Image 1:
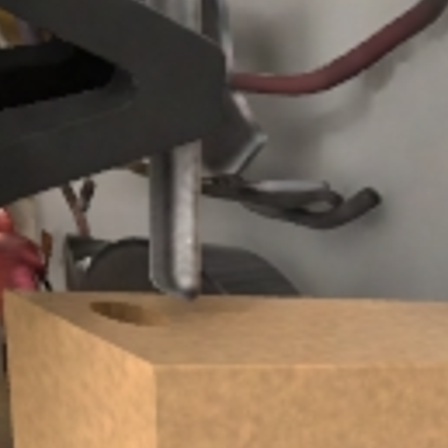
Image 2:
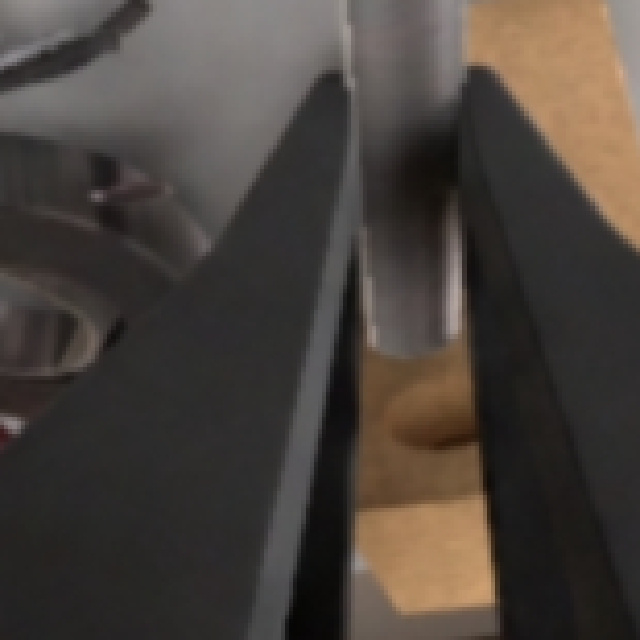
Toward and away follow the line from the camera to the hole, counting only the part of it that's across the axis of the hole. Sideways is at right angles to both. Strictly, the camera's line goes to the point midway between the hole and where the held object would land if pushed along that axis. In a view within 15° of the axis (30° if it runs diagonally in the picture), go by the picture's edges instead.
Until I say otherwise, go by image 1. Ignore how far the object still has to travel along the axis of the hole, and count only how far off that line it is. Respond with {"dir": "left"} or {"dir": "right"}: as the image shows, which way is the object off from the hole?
{"dir": "right"}

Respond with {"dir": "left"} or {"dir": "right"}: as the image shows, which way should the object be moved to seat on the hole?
{"dir": "left"}

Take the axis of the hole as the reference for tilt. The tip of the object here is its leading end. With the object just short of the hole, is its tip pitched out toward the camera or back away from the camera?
Back away from the camera

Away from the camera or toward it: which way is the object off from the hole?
away

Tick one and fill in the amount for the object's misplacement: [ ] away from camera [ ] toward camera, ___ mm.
Away from camera, 7.1 mm
